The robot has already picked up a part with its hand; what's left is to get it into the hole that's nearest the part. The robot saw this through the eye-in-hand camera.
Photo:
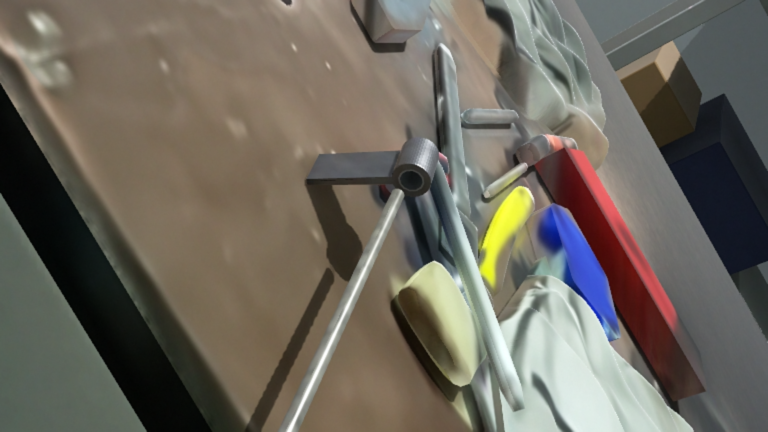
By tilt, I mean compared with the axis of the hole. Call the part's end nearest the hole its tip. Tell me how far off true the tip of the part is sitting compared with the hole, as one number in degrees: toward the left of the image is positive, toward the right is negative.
-3°
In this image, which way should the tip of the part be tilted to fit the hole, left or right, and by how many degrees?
Left, 3 degrees
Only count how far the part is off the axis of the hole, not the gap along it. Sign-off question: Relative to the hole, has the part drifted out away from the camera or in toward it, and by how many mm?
Out away from the camera, 2 mm
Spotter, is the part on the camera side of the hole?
No
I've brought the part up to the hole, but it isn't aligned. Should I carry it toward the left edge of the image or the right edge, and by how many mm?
The right edge, 3 mm
